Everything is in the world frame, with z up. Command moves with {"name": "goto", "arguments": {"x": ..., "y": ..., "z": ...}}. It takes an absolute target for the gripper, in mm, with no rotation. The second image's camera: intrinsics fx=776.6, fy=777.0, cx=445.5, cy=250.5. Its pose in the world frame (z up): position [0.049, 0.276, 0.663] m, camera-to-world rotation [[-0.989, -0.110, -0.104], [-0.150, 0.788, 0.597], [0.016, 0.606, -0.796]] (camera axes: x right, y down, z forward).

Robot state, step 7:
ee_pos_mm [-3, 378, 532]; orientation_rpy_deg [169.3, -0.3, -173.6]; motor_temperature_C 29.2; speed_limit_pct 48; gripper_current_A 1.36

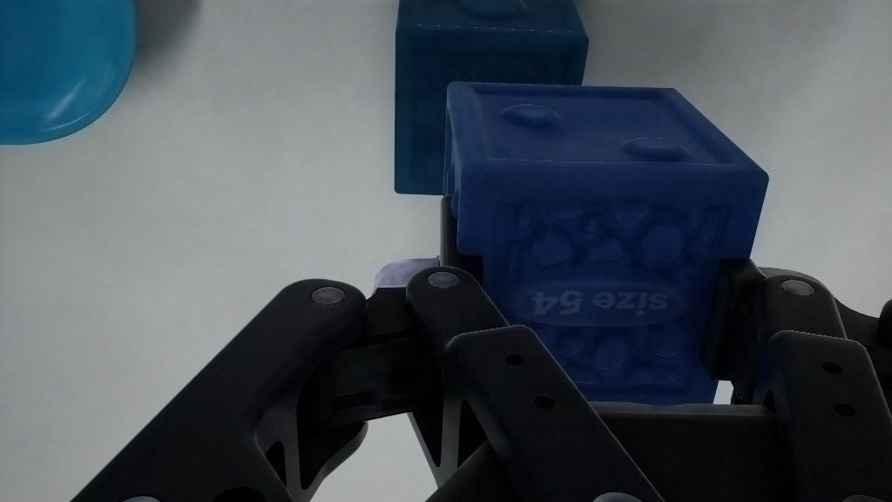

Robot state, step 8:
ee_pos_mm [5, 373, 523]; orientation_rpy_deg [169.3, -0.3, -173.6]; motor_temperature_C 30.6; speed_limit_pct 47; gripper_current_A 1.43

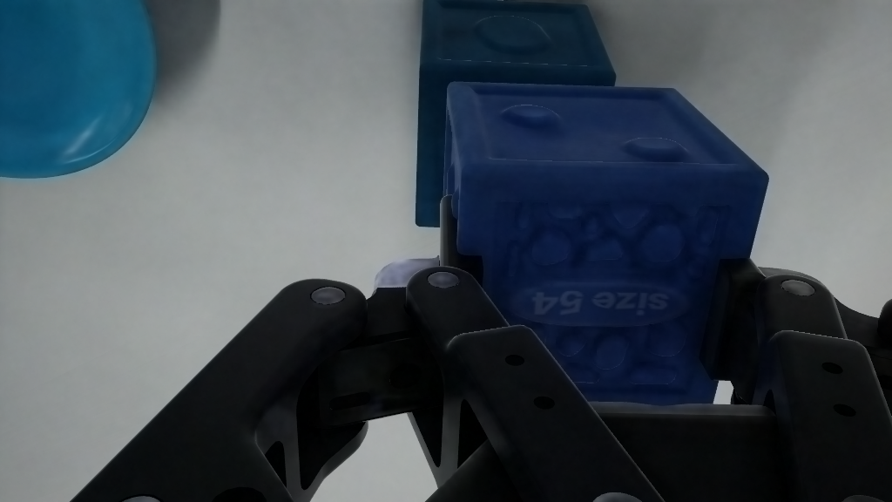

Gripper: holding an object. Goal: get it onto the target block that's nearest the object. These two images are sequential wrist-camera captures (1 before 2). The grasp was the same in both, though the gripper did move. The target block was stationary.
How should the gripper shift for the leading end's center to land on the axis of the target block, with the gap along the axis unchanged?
{"name": "goto", "arguments": {"x": 10, "y": 385, "z": 523}}
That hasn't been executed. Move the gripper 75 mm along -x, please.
{"name": "goto", "arguments": {"x": -70, "y": 373, "z": 523}}
